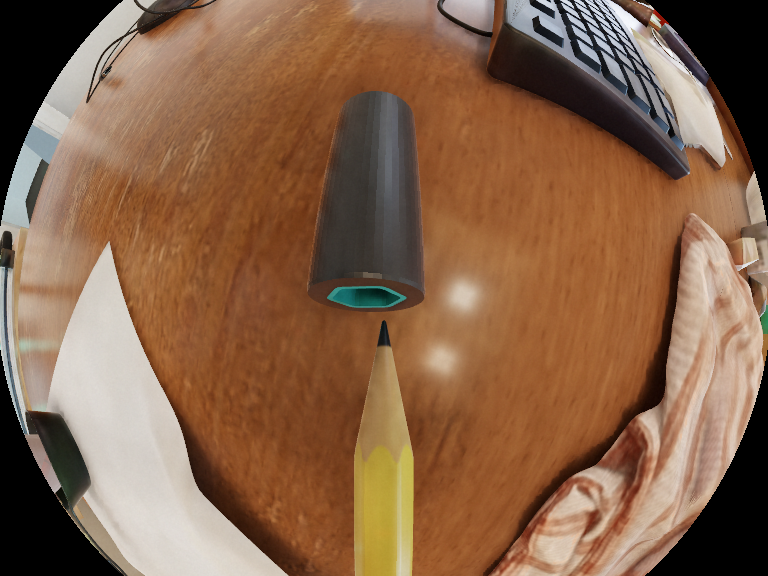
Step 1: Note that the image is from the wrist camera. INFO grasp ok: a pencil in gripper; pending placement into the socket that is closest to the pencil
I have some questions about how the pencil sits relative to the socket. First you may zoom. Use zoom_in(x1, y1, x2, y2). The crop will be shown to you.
zoom_in(210, 246, 540, 576)
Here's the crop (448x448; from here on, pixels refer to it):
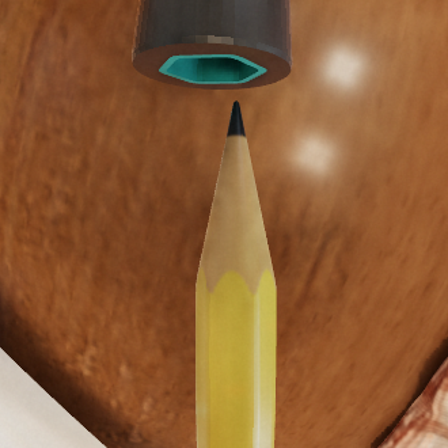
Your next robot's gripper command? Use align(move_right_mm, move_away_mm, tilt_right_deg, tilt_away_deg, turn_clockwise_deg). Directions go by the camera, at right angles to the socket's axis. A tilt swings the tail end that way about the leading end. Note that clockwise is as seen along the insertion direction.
align(-2.8, -1.4, -1, 10, 0)
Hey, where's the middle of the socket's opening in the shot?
(211, 71)
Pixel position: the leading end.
(236, 100)
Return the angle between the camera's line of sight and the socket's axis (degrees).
74°
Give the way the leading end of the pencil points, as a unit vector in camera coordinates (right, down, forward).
[0.00, -0.88, 0.48]
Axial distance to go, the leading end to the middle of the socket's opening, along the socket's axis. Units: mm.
2.9 mm
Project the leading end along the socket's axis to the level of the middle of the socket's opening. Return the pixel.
(236, 75)
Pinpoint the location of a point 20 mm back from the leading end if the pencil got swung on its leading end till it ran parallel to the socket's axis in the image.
(232, 281)
